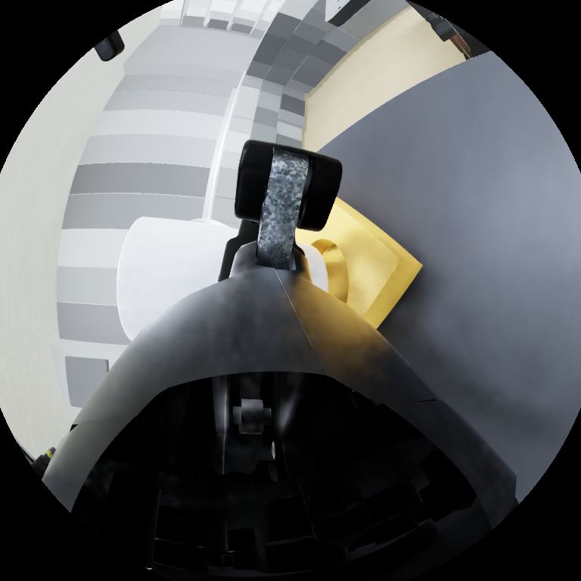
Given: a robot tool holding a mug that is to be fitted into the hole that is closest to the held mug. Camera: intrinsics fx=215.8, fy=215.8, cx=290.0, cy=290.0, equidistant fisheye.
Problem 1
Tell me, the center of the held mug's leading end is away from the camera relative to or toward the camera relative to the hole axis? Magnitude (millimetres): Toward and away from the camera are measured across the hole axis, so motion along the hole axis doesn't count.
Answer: Away, 3.6 mm

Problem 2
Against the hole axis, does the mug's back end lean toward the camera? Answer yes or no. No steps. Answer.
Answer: No

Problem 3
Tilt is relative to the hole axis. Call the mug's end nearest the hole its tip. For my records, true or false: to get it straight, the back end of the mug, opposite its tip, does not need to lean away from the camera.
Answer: True

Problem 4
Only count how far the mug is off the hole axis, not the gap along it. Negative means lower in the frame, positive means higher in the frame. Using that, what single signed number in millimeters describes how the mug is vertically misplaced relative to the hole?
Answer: -3.5 mm

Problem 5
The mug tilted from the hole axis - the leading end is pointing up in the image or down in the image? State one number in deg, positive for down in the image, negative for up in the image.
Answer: 0.4
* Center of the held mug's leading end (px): (305, 289)
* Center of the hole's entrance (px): (317, 285)
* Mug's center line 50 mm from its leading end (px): (242, 285)
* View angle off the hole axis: 57.3°
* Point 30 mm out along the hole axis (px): (282, 283)
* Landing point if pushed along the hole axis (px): (314, 289)
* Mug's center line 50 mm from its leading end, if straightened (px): (243, 286)
